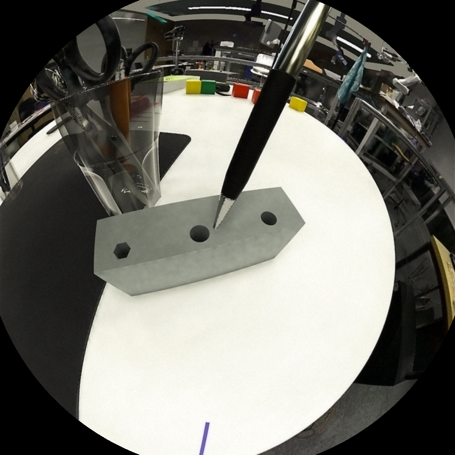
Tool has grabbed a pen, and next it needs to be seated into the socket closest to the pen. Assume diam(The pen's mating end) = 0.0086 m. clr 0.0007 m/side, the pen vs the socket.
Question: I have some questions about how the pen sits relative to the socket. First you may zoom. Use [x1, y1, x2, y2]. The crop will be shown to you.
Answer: [160, 150, 260, 250]
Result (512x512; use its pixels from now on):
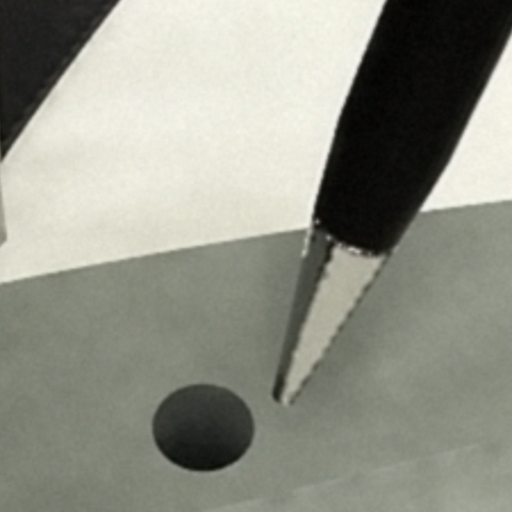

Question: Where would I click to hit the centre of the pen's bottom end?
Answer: (283, 398)

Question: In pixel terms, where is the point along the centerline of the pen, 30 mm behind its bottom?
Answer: (405, 113)

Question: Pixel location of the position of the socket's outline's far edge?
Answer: (208, 384)

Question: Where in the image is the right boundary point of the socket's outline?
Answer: (254, 430)

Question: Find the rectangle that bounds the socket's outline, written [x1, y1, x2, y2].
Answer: [152, 384, 253, 471]

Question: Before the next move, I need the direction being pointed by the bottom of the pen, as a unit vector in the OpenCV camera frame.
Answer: [-0.33, 0.67, 0.67]

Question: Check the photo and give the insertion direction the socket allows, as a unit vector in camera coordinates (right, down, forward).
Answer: [-0.15, 0.55, 0.82]

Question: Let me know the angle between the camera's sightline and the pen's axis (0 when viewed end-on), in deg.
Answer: 46.4°

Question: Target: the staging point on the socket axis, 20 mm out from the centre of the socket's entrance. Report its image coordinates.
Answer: (206, 293)

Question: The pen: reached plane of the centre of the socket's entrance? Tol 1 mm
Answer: no

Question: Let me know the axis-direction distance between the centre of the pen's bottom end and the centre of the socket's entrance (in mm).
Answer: 6.5 mm

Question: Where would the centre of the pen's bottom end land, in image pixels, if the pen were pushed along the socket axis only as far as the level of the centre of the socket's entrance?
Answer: (277, 434)

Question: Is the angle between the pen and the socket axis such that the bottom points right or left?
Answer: left

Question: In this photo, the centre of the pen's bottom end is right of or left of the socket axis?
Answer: right

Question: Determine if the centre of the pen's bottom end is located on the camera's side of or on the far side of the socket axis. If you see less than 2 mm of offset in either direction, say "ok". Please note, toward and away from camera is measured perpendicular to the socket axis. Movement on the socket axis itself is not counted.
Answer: ok

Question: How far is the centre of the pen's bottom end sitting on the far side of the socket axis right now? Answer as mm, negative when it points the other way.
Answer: -0.2

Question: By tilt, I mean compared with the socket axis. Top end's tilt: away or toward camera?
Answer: away
